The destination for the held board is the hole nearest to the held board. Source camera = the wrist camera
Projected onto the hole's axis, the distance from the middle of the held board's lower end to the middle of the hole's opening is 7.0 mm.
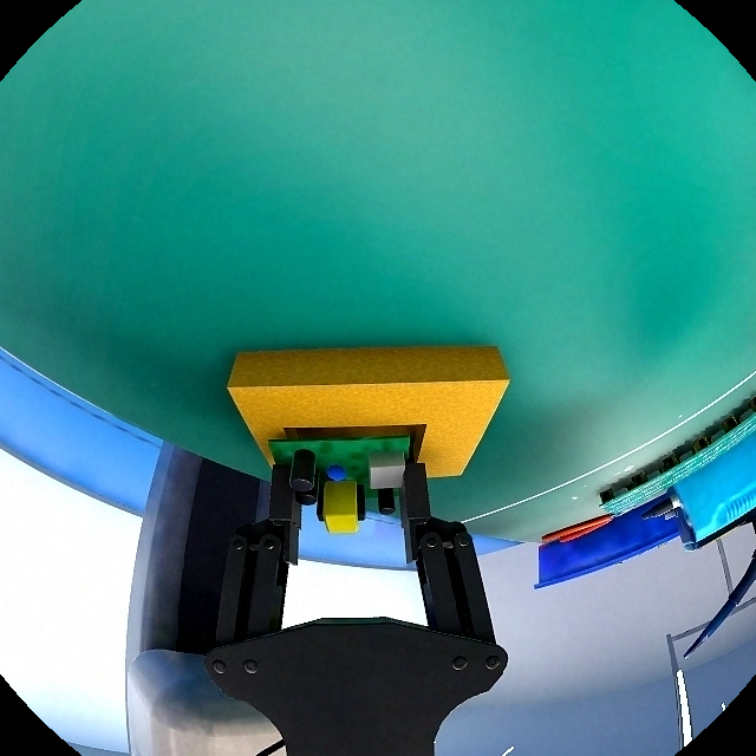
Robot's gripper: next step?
Swing the held board's back end 12.7° farther from the camera, pivoting on its leading end. Shift the held board 5.6 mm right and 1.5 mm closer to the camera. Then push it straight in.
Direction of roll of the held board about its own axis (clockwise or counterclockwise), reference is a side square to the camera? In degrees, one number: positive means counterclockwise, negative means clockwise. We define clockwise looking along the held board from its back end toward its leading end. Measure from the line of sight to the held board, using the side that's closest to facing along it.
5.3
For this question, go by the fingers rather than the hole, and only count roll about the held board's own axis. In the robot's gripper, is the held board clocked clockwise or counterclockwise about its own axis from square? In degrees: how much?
1.5° counterclockwise
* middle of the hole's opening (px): (356, 452)
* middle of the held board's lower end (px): (341, 470)
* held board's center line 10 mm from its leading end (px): (341, 492)
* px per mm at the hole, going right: 2.6
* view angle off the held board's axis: 52.9°
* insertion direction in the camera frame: [-0.05, -0.76, 0.65]
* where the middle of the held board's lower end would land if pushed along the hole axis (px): (342, 453)
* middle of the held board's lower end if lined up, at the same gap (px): (357, 468)
